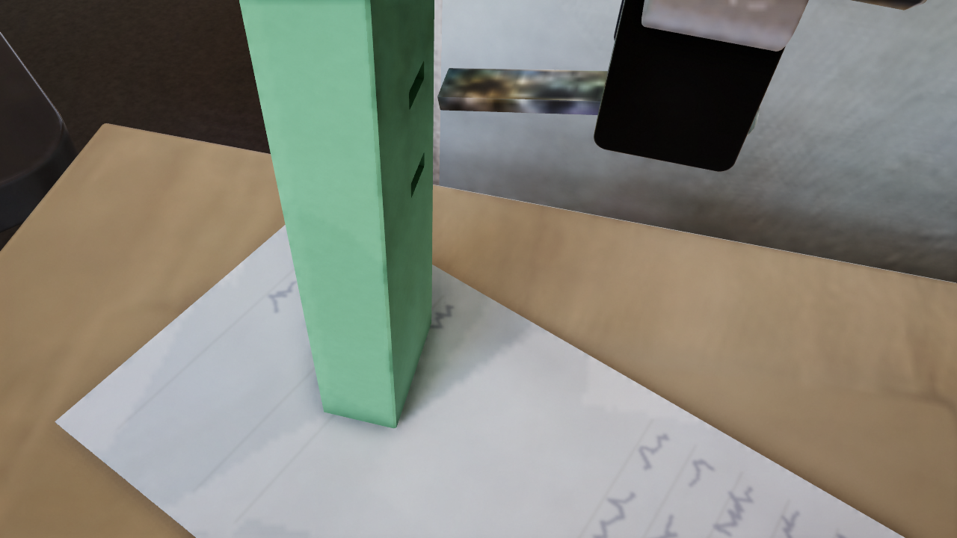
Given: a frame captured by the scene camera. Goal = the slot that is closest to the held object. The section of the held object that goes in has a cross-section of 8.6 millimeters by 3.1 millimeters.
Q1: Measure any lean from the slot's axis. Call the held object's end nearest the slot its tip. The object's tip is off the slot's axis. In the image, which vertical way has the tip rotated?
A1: Down

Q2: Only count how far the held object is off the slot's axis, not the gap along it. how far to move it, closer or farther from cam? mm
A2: closer, 6 mm

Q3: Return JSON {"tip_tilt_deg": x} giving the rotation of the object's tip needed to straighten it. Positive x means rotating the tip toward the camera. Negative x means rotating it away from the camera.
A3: {"tip_tilt_deg": 7}

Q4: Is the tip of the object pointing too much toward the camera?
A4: No

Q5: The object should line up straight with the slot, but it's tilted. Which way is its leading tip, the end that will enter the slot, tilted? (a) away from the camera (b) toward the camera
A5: a
